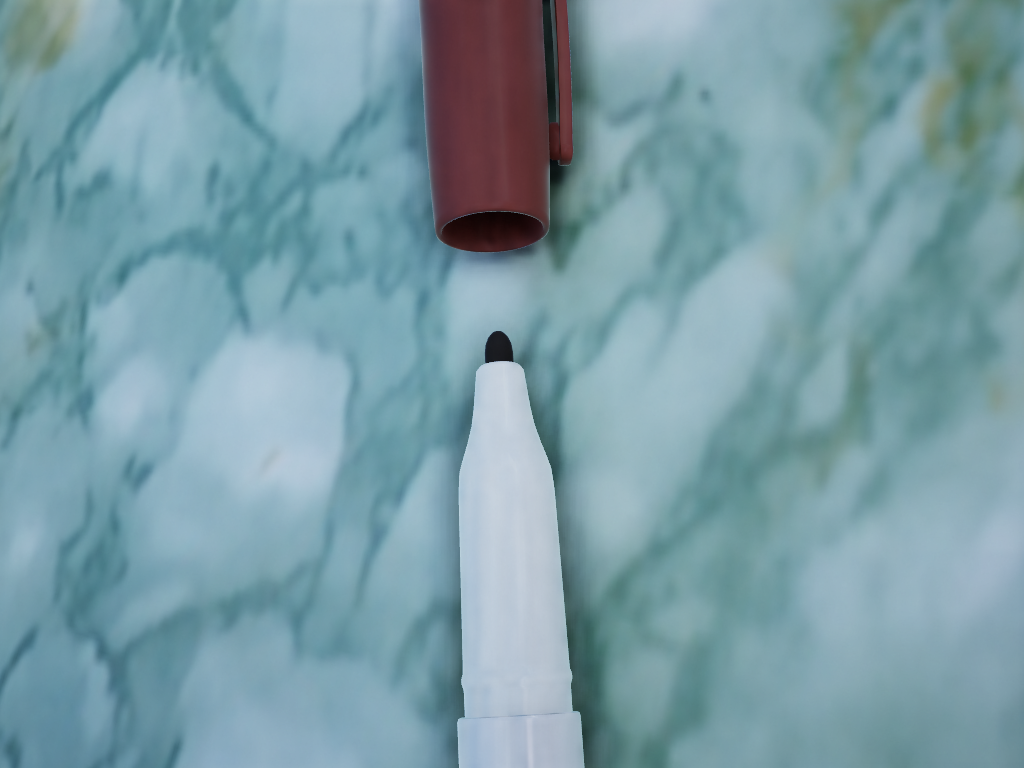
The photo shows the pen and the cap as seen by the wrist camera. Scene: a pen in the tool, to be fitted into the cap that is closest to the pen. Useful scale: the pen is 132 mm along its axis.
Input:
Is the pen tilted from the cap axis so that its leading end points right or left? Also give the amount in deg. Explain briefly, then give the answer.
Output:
Leading end at [497, 330]
30 mm back along its center line: [516, 681]
If it were straight, that would be at [516, 681]
The difference has a component of 0.5 px right
At about 12.26 px/mm, that's 0.5 / 12.26 = 0.0 mm
Its tail end leans asin(0.0 / 30) = 0° that way
So: 0 degrees
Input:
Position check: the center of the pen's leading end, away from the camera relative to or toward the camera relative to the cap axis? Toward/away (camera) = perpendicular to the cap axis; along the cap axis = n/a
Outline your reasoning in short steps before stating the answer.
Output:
Leading end at [497, 330], cap at [492, 232]
Gap along the axis ≈ 10.2 mm
Pushed straight in, it lands at [492, 223]
Its miss has a component of 9.1 px toward the camera
Scale that way ≈ 4.25 px/mm
Offset = 9.1 / 4.25 = 2.1 mm
So: Toward
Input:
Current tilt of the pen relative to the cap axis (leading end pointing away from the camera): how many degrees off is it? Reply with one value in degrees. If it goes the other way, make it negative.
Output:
0
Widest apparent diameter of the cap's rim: 101 px
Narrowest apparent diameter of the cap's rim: 39 px
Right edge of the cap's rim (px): [543, 229]
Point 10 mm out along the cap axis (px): [498, 335]
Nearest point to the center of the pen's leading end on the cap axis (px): [498, 338]
